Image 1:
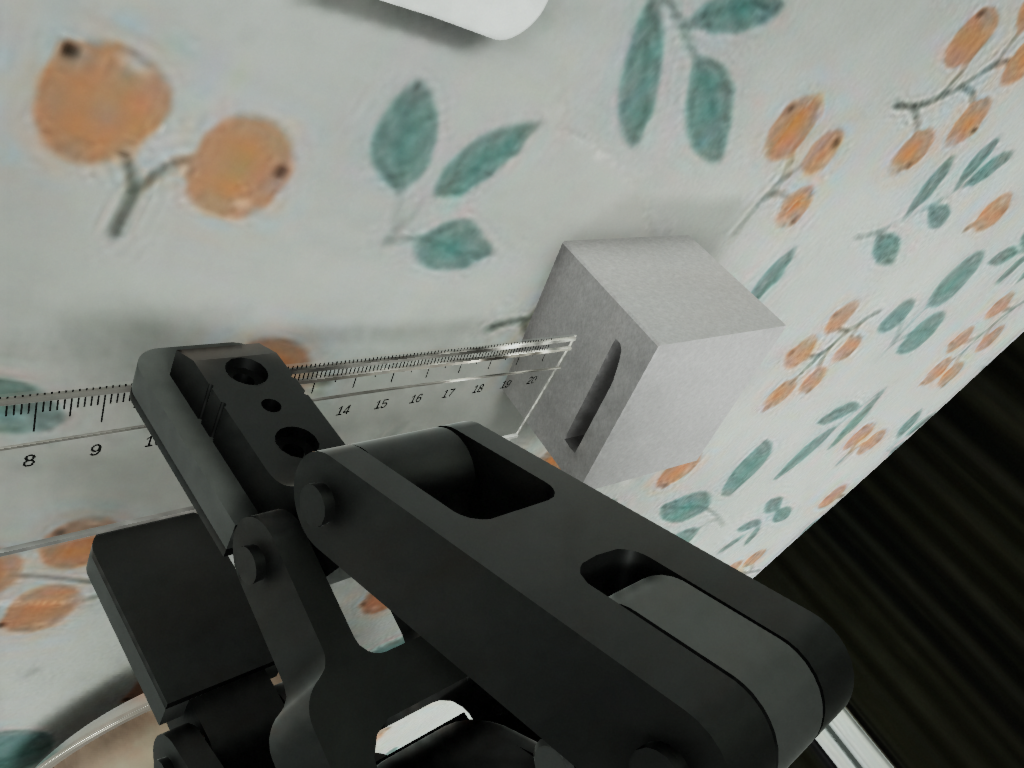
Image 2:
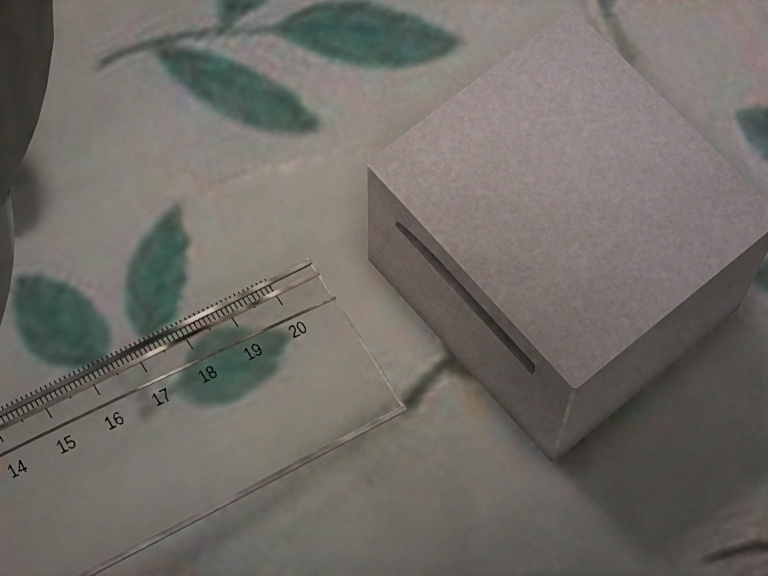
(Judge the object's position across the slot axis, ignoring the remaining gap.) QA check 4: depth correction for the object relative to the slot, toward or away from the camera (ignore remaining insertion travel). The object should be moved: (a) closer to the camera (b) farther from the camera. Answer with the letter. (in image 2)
a
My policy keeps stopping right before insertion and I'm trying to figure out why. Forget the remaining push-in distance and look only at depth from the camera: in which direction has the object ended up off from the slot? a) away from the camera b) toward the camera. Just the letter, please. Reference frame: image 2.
a
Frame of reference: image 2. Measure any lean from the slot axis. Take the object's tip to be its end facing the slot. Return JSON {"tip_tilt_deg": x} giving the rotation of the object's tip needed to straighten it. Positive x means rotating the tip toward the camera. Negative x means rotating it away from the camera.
{"tip_tilt_deg": 4.9}
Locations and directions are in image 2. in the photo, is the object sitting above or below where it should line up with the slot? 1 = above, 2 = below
1
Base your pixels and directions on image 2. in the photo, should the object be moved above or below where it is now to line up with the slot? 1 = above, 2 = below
2
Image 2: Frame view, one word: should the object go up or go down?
down
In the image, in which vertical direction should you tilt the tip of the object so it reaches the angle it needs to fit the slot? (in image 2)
Up
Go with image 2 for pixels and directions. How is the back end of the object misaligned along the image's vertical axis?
Tilted up
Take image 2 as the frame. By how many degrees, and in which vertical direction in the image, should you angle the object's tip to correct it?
10.4° up
